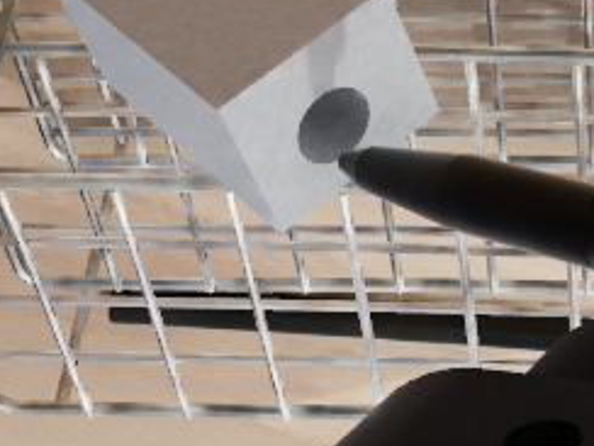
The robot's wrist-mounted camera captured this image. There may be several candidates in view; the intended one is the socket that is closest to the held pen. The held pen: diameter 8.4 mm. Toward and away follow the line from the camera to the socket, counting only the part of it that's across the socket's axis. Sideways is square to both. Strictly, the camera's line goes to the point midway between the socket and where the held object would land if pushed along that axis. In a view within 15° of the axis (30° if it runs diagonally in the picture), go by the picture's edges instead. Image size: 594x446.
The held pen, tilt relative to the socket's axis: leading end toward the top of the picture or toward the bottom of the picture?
down

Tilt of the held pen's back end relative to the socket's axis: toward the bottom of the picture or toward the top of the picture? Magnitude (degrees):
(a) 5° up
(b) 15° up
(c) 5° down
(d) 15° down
b

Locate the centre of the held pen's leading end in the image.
(343, 160)

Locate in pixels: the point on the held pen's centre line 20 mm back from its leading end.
(464, 194)

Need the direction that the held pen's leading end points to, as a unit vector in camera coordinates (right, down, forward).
[-0.76, -0.09, 0.64]

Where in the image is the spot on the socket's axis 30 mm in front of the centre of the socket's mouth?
(488, 245)

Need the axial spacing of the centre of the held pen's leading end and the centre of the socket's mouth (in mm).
4.1

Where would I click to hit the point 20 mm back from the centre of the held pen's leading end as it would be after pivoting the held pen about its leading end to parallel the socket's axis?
(444, 241)

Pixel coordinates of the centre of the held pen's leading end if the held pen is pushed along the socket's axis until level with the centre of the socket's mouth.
(323, 145)

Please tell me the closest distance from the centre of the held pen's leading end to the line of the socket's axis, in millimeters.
2.5

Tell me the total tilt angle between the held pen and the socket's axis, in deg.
15
